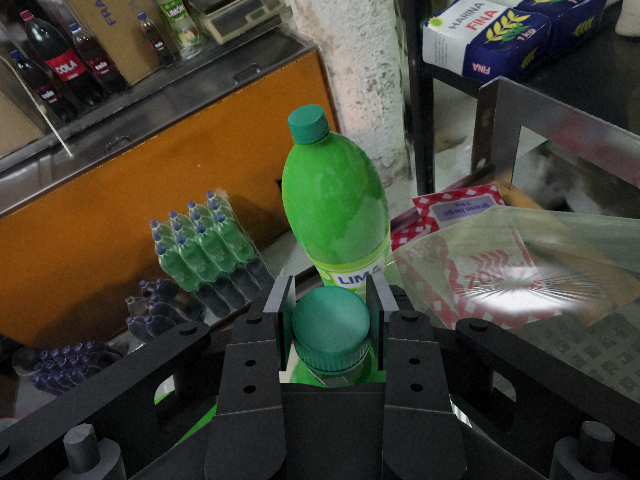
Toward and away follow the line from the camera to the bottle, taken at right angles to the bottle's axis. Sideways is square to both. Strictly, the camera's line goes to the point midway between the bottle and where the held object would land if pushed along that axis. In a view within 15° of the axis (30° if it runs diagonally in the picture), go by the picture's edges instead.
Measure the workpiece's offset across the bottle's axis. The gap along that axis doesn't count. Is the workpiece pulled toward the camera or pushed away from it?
pulled
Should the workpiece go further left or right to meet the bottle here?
left
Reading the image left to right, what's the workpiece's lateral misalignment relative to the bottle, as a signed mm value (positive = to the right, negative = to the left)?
+3.6 mm
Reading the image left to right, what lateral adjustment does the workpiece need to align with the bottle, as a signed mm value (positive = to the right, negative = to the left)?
-3.6 mm
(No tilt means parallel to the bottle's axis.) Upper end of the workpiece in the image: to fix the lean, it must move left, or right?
left
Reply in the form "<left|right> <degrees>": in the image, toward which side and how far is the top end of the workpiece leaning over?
right 12
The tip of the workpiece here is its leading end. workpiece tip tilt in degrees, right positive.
-12
